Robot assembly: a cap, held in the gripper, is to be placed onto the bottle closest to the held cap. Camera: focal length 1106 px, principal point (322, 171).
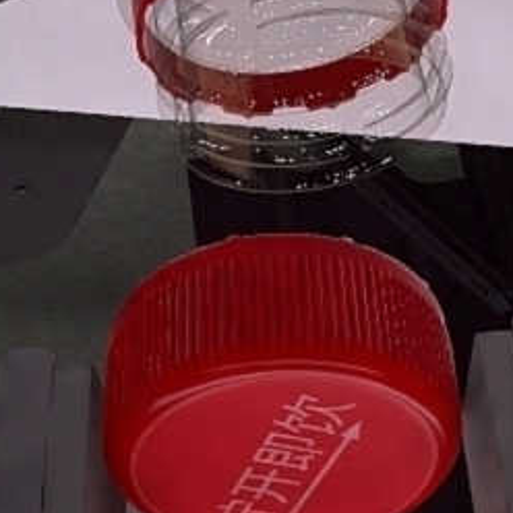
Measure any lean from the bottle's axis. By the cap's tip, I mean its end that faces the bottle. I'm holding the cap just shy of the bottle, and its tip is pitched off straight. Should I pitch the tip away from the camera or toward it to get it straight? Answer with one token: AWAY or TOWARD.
TOWARD
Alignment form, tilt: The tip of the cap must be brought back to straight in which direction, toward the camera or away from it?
The tip must be brought back 19° toward the camera.
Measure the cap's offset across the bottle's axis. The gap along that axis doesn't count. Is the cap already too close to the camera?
No
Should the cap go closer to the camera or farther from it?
Closer
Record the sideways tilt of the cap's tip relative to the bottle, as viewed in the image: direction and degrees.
Right, 4°
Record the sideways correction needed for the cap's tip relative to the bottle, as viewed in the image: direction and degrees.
Left, 4°
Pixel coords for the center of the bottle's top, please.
(312, 128)
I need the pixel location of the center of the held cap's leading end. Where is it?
(278, 345)
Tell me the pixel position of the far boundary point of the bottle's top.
(320, 191)
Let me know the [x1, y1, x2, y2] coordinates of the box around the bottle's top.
[175, 46, 448, 194]
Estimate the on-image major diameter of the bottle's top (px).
275
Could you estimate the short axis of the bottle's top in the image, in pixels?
140
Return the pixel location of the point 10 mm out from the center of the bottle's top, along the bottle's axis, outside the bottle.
(331, 226)
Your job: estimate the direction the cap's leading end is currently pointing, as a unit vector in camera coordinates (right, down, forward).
[-0.07, -0.68, 0.73]
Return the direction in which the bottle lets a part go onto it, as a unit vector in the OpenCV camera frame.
[-0.16, -0.87, 0.47]
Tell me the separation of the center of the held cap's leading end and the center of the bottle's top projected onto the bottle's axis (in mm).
17.2
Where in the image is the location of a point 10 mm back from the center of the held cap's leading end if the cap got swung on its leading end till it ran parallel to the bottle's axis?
(296, 456)
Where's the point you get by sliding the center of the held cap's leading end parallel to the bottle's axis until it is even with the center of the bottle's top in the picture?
(252, 178)
